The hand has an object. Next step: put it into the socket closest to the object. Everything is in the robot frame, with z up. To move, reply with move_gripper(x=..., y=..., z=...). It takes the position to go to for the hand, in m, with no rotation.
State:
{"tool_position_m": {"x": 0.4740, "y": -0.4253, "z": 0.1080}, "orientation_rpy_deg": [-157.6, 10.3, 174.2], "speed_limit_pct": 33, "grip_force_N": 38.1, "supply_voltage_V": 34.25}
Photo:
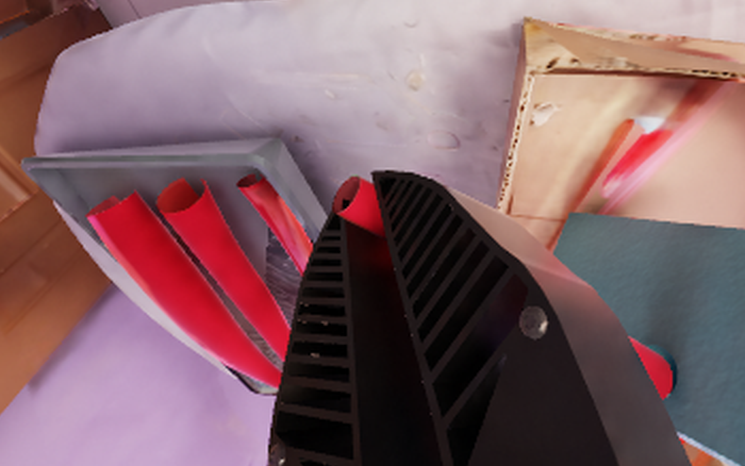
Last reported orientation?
[-157.6, 10.3, 174.2]
